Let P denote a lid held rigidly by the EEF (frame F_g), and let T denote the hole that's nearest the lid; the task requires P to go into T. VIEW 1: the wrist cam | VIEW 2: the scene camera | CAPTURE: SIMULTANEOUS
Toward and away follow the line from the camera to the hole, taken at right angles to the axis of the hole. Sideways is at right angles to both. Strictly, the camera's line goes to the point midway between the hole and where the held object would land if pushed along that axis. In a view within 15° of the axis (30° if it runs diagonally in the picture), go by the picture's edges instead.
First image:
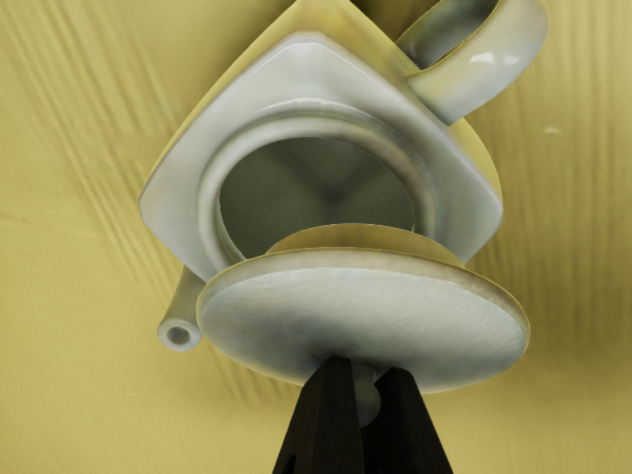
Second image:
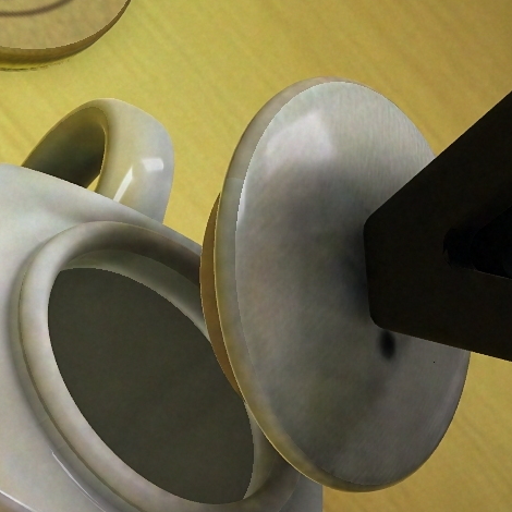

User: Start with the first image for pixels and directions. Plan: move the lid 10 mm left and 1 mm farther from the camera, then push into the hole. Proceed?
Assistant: No. Tilt the lid's back end 25.2° closer to the camera, pivoting on its leading end. Then make that move, and guide it straight in.
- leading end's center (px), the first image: [363, 276]
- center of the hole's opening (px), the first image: [312, 231]
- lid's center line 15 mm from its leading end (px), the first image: [357, 356]
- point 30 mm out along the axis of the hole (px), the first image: [294, 333]
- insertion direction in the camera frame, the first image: [0.09, -0.55, 0.83]
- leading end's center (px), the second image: [281, 291]
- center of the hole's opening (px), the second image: [171, 368]
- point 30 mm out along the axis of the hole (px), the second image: [314, 256]
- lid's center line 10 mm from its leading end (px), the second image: [341, 284]
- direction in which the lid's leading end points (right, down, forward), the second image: [-0.74, 0.11, 0.66]
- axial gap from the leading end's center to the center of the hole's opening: 15 mm
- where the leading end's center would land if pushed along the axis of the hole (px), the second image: [212, 345]
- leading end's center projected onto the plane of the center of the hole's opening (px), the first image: [365, 231]
